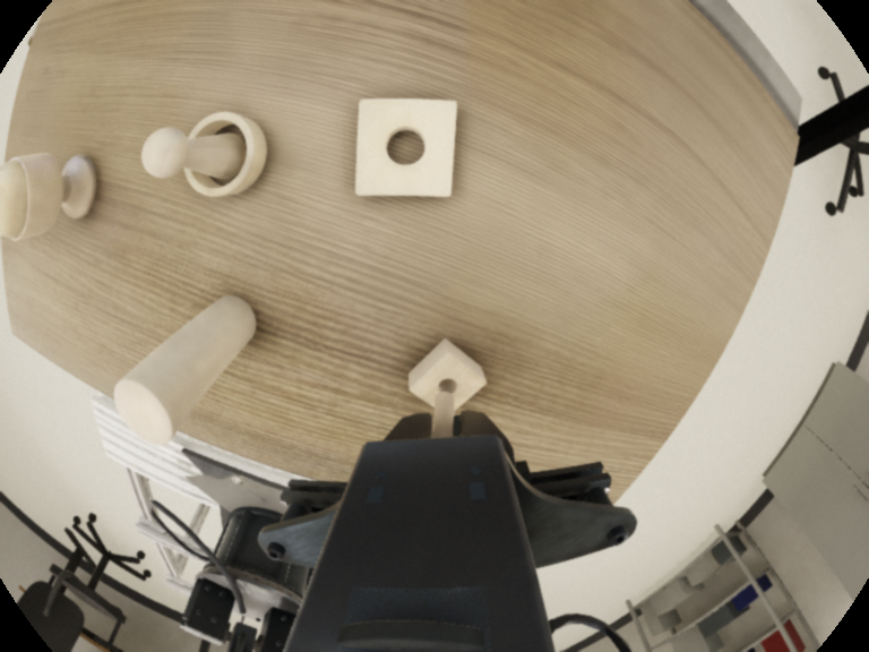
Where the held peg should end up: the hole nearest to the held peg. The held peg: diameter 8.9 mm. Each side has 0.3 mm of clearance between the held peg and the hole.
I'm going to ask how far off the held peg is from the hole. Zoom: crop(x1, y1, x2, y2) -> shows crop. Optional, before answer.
crop(380, 330, 500, 450)
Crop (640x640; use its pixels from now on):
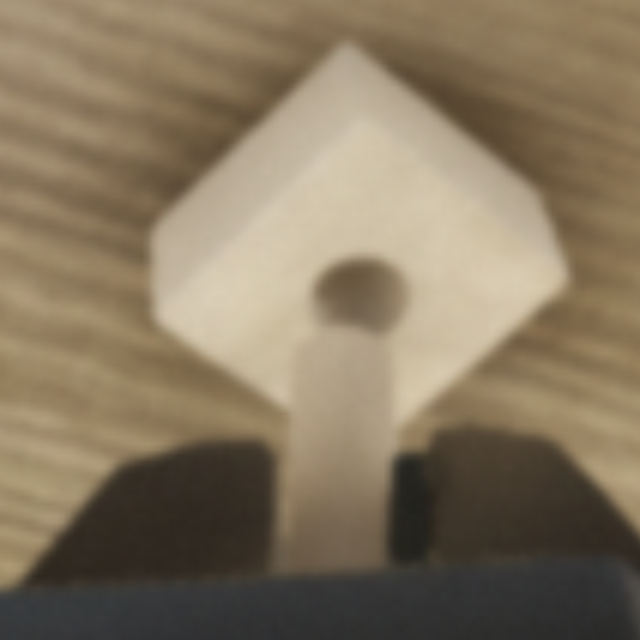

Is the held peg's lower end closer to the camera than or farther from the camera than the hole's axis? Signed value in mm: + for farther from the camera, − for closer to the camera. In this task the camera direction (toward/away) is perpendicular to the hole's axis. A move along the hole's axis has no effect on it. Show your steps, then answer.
Leading end at [341, 362], hole at [360, 301]
Gap along the axis ≈ 19.2 mm
Pushed straight in, it lands at [321, 247]
Its miss has a component of 60.6 px closer to the camera
Scale that way ≈ 8.57 px/mm
Offset = 60.6 / 8.57 = 7.1 mm
=> -7.1

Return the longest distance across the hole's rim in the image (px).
100 px

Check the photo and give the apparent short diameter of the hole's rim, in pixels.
82 px

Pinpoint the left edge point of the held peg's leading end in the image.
[291, 369]

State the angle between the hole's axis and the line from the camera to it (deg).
34°

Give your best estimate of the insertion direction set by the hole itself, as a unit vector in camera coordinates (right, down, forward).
[-0.08, -0.40, 0.92]

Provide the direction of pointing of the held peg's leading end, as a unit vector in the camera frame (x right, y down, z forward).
[0.01, -0.40, 0.92]

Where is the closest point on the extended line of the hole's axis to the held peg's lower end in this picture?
[383, 419]

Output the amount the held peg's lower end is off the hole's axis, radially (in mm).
7.6 mm
